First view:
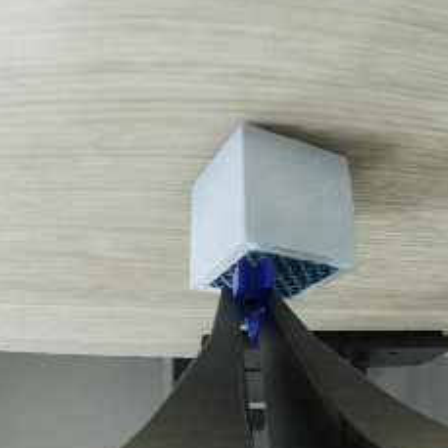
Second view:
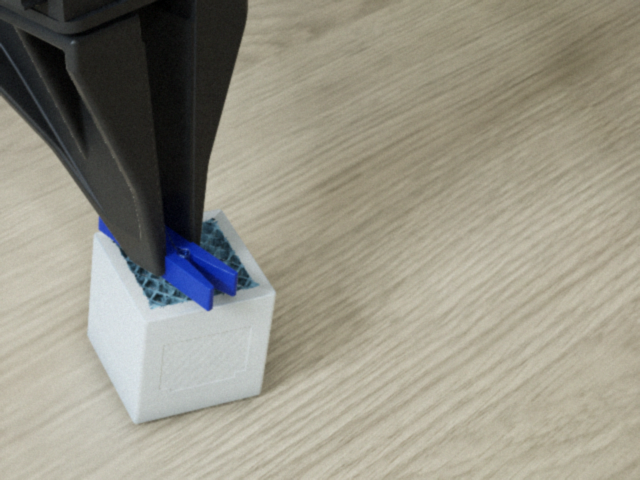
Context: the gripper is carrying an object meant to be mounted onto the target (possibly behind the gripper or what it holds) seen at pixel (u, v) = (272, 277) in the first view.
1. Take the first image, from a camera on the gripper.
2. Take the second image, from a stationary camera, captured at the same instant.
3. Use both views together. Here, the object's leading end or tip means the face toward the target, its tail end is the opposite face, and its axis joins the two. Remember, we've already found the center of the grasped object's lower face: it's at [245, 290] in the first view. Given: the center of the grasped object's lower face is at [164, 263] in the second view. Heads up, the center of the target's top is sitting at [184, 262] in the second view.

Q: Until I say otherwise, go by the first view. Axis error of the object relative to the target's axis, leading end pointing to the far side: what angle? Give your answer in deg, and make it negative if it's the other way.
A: +2
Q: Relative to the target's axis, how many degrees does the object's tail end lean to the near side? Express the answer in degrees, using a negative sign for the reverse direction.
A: +2
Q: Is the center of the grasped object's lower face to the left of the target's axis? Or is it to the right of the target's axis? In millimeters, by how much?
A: 8.2 mm left
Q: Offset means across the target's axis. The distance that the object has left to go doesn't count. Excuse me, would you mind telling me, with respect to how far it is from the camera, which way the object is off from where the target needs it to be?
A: Too near the camera
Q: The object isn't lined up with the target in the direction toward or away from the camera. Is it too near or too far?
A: Too near
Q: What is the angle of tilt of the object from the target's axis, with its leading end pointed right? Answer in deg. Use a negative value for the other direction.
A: +1
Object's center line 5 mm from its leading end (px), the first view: [245, 306]
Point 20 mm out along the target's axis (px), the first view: [274, 341]
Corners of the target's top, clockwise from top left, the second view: [91, 231], [221, 207], [278, 294], [143, 323]
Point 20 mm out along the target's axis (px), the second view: [190, 205]
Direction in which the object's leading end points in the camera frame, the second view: [-0.10, 0.78, 0.62]
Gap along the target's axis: 4.3 mm
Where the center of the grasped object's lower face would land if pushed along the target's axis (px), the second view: [163, 275]
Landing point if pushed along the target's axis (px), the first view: [245, 277]
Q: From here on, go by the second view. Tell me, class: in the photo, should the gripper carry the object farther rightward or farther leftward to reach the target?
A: It should carry it farther rightward.
